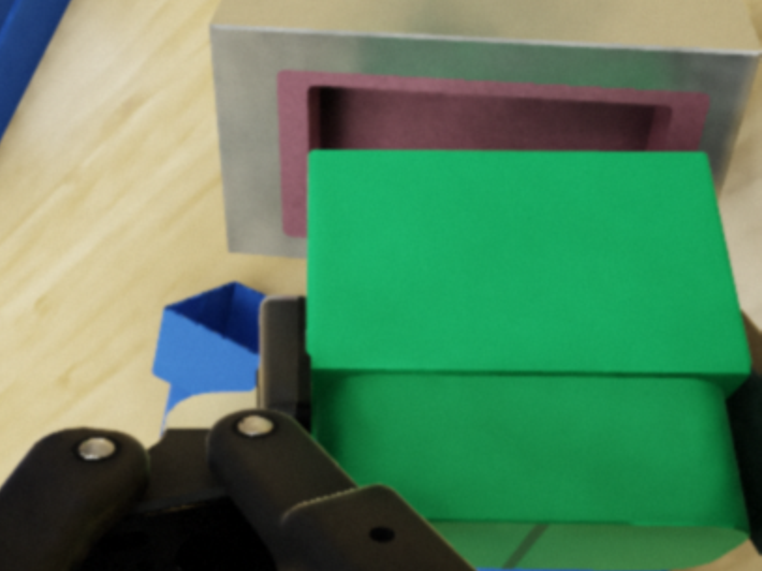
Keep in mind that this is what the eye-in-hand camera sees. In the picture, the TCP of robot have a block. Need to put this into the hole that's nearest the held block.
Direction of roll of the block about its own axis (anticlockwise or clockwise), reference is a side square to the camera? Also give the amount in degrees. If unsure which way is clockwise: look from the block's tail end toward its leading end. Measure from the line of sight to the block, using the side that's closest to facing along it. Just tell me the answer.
12° clockwise
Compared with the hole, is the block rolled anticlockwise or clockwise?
clockwise
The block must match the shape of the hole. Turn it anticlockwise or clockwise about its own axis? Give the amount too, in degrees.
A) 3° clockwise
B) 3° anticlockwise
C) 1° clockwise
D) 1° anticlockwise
B
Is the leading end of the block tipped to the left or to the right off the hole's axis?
left
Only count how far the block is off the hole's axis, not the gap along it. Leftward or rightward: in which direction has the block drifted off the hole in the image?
Rightward
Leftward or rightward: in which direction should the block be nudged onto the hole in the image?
Leftward
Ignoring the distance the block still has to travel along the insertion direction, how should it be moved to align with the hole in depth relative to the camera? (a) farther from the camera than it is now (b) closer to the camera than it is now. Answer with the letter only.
a
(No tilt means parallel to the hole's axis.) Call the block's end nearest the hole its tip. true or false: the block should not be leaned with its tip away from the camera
false
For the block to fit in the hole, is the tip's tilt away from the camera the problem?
No
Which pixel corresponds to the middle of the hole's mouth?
(477, 171)
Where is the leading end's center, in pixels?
(491, 203)
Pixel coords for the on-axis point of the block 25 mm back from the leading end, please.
(503, 336)
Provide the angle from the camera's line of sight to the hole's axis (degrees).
33
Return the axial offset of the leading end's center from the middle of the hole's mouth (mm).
16.2
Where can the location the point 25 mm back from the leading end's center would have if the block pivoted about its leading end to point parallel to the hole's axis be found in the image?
(489, 297)
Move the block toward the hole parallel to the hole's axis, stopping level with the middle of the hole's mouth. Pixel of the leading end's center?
(493, 152)
